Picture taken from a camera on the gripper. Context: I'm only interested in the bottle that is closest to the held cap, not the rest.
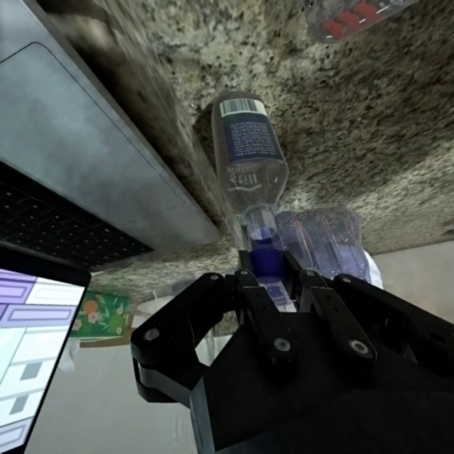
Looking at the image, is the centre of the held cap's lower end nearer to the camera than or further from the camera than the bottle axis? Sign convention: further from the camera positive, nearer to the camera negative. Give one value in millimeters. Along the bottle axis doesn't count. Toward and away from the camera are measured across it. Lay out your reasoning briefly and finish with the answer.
Leading end at x=263, y=255, bottle at x=263, y=233
Gap along the axis ≈ 17.0 mm
Pushed straight on, it lands at x=259, y=237
Its miss has a component of 2.6 px further from the camera
Scale that way ≈ 0.52 px/mm
Offset = 2.6 / 0.52 = 5.0 mm
=> 5.0

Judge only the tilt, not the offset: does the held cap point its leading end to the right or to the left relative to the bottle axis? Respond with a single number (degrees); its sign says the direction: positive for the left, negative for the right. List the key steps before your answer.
Leading end at x=263, y=255
20 mm back along its center line: x=266, y=279
If it were straight, that would be at x=269, y=279
The difference has a component of 2.9 px to the left
At about 1.31 px/mm, that's 2.9 / 1.31 = 2.2 mm
Its back end leans asin(2.2 / 20) = 6° that way, so its leading end points to the right
=> -6

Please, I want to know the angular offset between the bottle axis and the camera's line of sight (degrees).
63

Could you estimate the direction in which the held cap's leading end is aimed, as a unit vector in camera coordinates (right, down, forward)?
[0.00, -0.86, 0.50]
